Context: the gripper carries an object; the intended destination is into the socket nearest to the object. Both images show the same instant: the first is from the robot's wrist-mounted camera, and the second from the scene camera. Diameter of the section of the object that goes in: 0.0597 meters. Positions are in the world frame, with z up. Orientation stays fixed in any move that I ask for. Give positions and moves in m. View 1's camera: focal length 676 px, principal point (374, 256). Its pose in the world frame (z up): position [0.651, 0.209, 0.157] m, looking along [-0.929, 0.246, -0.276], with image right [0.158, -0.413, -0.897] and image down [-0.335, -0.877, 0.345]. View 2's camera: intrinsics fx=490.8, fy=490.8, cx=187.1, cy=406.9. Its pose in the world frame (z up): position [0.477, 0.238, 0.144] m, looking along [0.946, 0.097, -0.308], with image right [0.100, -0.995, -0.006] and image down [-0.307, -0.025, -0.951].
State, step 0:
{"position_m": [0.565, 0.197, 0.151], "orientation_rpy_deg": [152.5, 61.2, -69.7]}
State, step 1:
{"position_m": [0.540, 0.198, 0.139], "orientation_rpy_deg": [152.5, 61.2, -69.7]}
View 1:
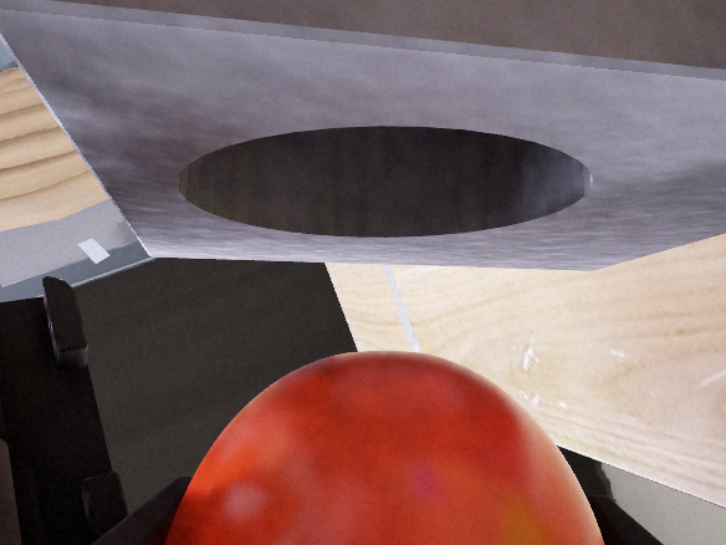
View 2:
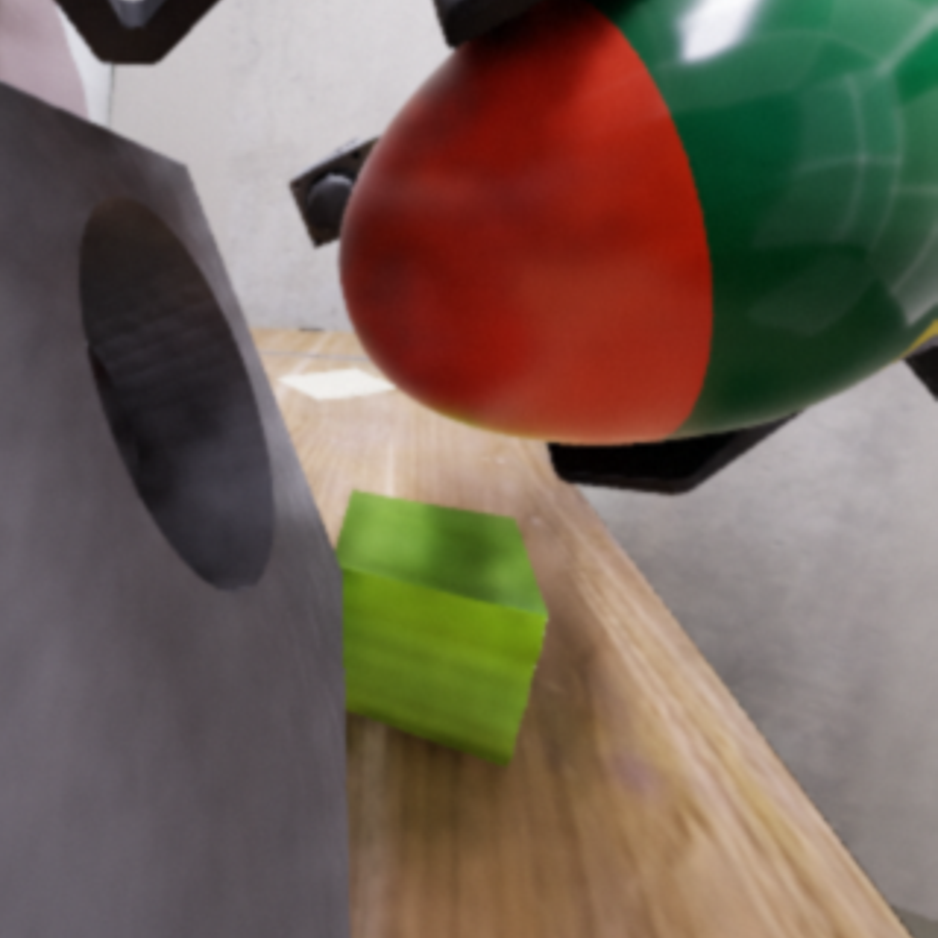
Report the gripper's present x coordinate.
0.540 m
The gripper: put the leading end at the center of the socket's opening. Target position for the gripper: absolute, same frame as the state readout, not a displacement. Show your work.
Now at [0.540, 0.198, 0.139]
Move by [-0.004, 0.023, -0.011]
x: 0.540 - 0.004 = 0.536
y: 0.198 + 0.023 = 0.221
z: 0.139 - 0.011 = 0.128
So: [0.536, 0.221, 0.128]
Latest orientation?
[152.5, 61.2, -69.7]
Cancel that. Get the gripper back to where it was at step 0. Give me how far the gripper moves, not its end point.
[0.025, -0.001, 0.012]
